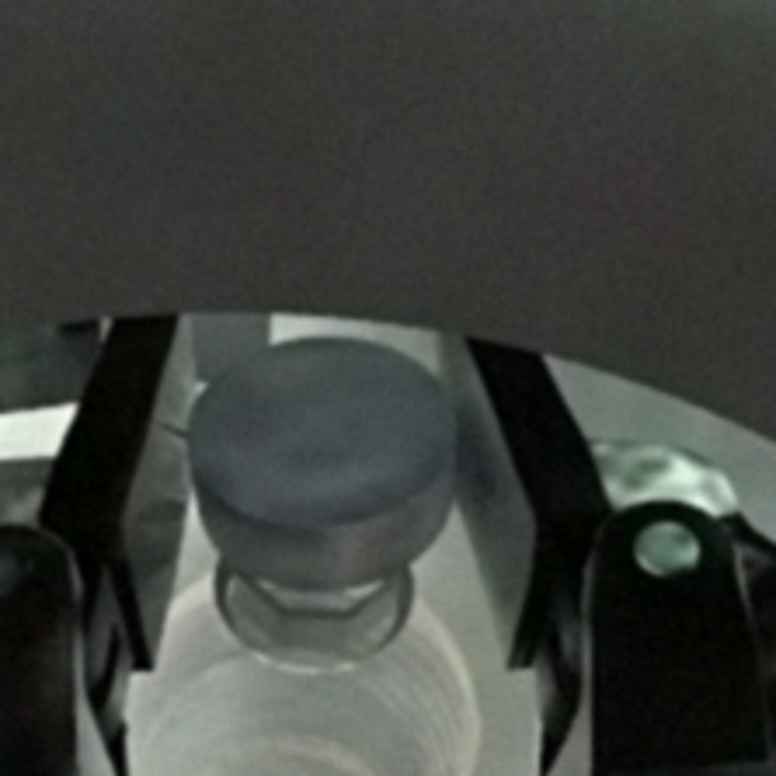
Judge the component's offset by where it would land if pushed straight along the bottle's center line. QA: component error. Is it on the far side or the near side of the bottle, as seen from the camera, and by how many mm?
Near side, 5 mm

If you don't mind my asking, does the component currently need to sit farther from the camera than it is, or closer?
farther

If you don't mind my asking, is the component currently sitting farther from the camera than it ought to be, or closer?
closer

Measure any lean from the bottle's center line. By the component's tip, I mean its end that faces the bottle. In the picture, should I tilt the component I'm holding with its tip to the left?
Yes

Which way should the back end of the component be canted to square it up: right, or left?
It should be canted right.

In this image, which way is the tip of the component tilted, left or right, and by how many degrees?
Right, 6.4 degrees
